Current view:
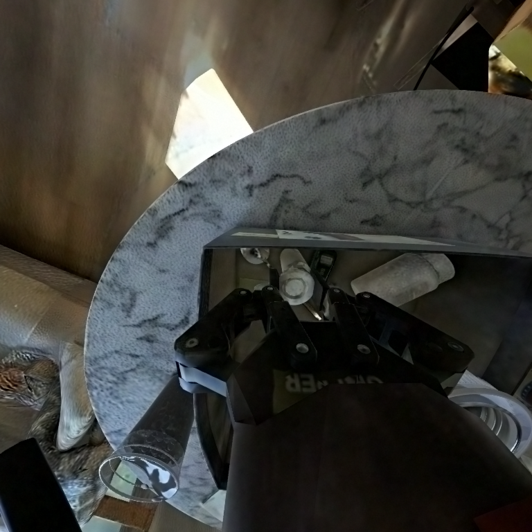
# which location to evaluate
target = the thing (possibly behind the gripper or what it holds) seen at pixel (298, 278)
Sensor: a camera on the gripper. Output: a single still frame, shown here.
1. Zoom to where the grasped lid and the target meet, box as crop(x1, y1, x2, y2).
crop(250, 220, 350, 320)
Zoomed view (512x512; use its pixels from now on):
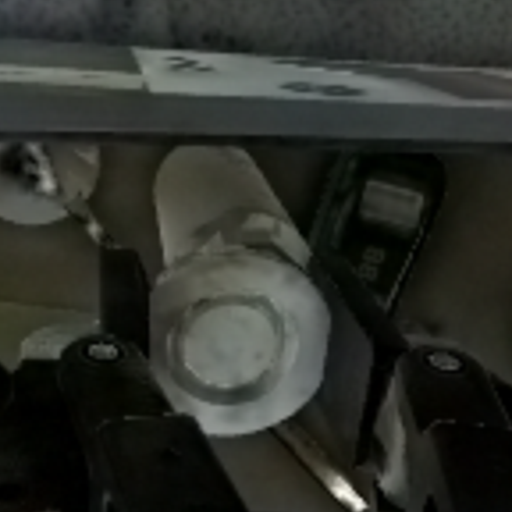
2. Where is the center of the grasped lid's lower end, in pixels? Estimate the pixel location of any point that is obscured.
(220,316)
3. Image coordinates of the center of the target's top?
(249,299)
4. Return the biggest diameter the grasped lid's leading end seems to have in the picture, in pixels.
157
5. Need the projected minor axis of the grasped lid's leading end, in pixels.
137
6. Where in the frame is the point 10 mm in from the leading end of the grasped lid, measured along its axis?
(229,342)
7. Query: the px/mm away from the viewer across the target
5.1
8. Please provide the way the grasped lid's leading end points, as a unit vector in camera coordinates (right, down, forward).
[-0.01, -0.38, 0.93]
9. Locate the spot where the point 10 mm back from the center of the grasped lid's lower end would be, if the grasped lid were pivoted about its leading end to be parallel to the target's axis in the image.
(226,338)
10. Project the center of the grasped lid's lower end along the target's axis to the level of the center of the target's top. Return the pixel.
(219,312)
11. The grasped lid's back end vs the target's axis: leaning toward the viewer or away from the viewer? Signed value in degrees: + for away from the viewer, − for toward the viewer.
5.1
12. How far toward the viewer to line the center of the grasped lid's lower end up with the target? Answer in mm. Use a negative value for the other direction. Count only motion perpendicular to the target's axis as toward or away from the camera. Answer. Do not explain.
0.6
